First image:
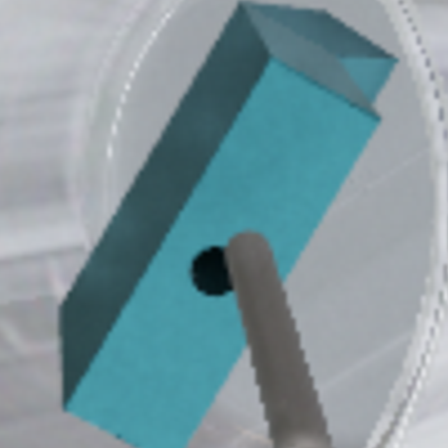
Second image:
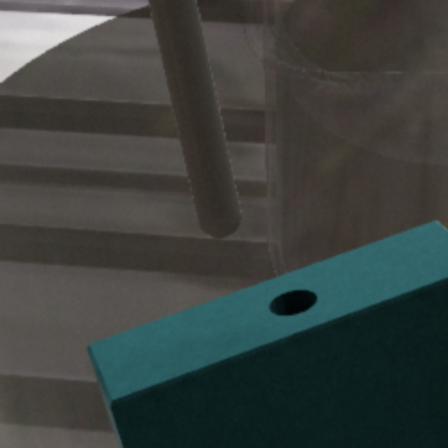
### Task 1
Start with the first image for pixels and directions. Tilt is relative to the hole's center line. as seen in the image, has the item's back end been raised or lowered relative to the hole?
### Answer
it's been lowered.
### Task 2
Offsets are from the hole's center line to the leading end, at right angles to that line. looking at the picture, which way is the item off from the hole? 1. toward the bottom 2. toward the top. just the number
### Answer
2
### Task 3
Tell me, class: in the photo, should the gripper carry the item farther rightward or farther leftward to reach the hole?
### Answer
It should carry it farther leftward.
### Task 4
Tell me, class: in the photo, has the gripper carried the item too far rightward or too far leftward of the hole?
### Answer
It has carried it too far rightward.
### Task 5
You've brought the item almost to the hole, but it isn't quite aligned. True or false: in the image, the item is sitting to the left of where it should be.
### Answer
False
